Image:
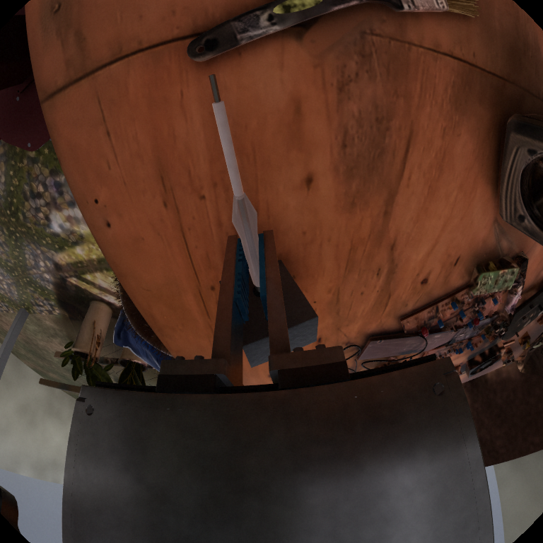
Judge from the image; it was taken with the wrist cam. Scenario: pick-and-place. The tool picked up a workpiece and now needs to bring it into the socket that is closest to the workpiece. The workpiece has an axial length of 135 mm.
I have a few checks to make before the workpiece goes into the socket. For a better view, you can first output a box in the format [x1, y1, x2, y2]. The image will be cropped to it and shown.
[210, 240, 310, 340]
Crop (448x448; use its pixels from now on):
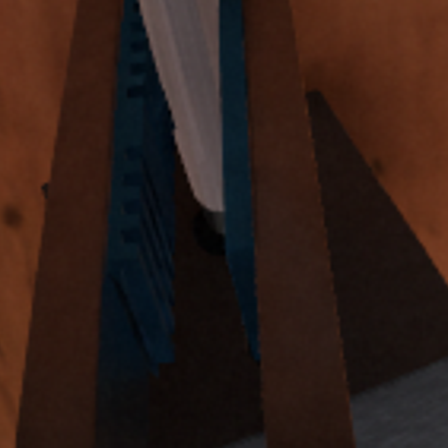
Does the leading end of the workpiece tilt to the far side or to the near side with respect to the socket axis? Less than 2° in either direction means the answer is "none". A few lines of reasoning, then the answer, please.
If it were straight, the workpiece would be seen about 43° from end-on
It's seen about 37° from end-on
Its rear end leans 43 - 37 = 6° to the near side, so its leading end points to the far side
Final answer: Far side
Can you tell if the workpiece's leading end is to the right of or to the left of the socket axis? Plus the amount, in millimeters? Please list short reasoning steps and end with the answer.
Leading end at [233, 214], socket at [231, 225]
Gap along the axis ≈ 2.8 mm
Pushed straight in, it lands at [236, 226]
Its miss has a component of 3.8 px right
Scale that way ≈ 6.32 px/mm
Offset = 3.8 / 6.32 = 0.6 mm
Final answer: Right, 0.6 mm
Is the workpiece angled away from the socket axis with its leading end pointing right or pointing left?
Right
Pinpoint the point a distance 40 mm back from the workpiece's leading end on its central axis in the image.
[188, 34]
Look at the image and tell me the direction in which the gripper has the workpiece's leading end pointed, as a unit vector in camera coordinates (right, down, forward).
[0.12, 0.64, 0.76]
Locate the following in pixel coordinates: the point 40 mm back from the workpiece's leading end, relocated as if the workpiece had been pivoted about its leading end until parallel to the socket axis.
[193, 14]
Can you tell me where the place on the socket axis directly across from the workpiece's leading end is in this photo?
[229, 213]
